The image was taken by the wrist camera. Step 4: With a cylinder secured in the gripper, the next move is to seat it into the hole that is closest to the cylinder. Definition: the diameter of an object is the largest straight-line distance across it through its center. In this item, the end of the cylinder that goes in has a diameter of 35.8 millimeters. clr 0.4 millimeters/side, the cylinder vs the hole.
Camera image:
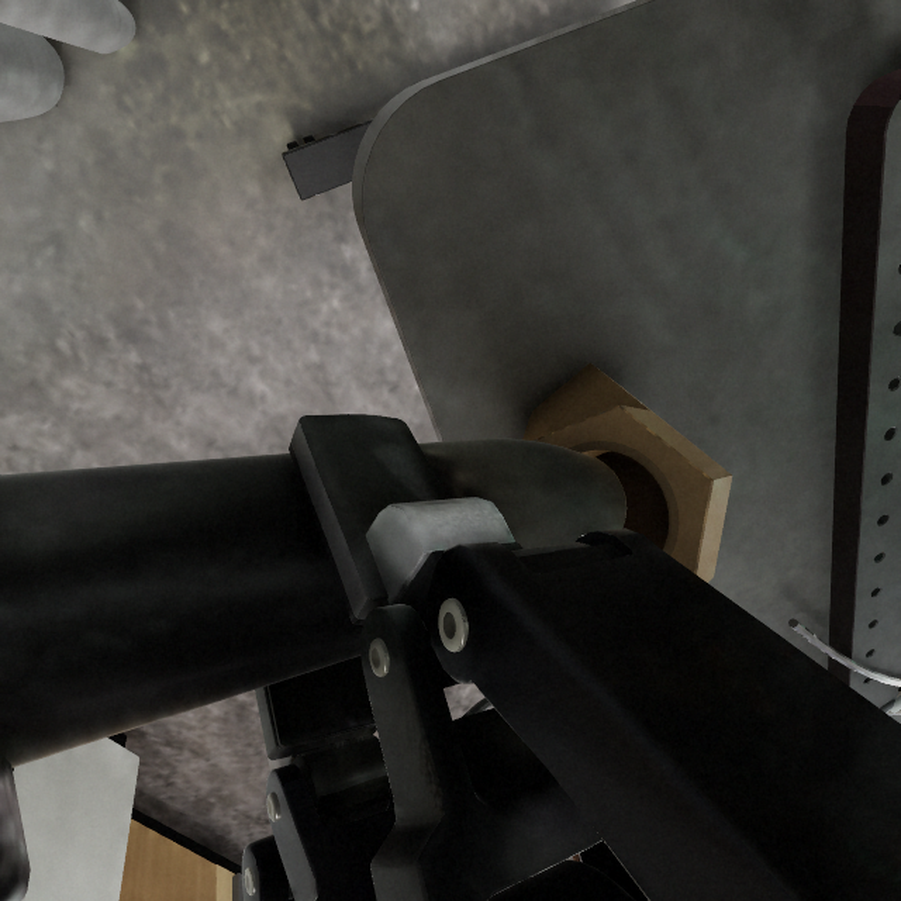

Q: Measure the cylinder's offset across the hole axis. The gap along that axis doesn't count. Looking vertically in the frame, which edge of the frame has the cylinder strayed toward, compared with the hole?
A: The top edge
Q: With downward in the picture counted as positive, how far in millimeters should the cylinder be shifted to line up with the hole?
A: +4.5 mm
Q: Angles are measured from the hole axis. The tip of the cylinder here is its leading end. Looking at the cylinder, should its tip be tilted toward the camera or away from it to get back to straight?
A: away
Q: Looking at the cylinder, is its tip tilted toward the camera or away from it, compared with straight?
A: toward
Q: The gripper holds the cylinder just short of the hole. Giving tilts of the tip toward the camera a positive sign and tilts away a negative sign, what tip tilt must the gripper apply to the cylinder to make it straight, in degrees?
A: -19.7°
